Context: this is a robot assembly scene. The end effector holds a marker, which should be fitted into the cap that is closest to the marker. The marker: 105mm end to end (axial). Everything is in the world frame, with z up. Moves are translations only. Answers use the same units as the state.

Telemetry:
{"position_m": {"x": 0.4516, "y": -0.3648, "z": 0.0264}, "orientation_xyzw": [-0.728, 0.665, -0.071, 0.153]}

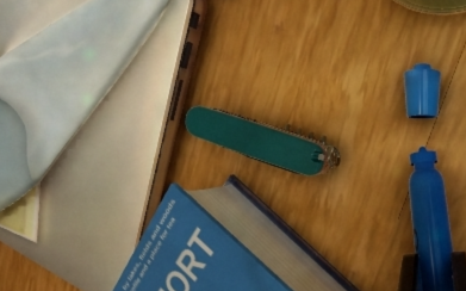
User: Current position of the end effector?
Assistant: {"x": 0.4516, "y": -0.3648, "z": 0.0264}
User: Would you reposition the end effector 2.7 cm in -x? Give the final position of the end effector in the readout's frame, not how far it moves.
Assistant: {"x": 0.4246, "y": -0.3648, "z": 0.0264}
